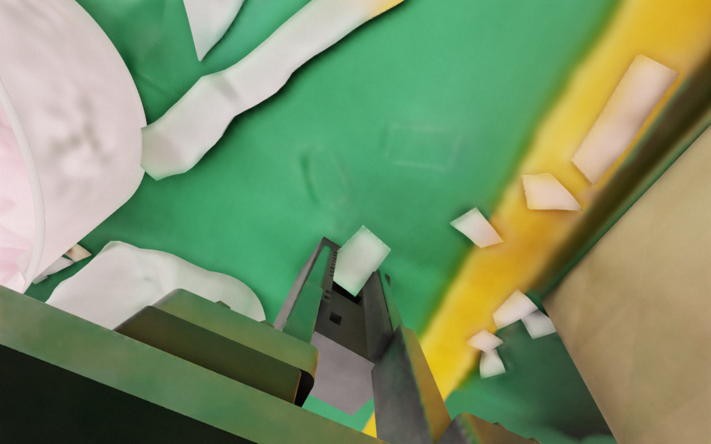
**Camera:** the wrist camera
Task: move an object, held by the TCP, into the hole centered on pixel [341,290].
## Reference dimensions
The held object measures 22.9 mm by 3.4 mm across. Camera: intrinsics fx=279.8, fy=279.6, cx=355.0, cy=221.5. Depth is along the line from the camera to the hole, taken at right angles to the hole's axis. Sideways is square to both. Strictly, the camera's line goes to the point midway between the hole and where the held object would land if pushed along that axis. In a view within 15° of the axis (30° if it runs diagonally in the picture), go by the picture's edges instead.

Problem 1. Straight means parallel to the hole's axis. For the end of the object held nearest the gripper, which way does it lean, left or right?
right
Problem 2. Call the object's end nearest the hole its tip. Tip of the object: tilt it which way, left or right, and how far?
3° to the right
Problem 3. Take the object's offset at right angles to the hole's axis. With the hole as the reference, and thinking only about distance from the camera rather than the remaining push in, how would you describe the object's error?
Closer to the camera than the target
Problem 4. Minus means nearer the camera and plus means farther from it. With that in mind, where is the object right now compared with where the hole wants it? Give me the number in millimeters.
-10 mm
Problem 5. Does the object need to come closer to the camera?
No.
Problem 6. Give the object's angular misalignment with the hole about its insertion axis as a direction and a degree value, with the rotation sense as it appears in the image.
clockwise 8 deg
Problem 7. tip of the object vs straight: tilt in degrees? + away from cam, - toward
+3°
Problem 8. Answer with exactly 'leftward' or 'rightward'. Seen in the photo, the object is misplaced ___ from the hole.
leftward
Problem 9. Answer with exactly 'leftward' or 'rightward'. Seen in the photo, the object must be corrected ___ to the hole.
rightward
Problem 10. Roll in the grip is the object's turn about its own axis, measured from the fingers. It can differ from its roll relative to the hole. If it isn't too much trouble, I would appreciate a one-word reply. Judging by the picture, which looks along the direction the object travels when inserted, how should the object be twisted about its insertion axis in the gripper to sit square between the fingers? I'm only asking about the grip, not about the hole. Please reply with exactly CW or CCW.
CCW
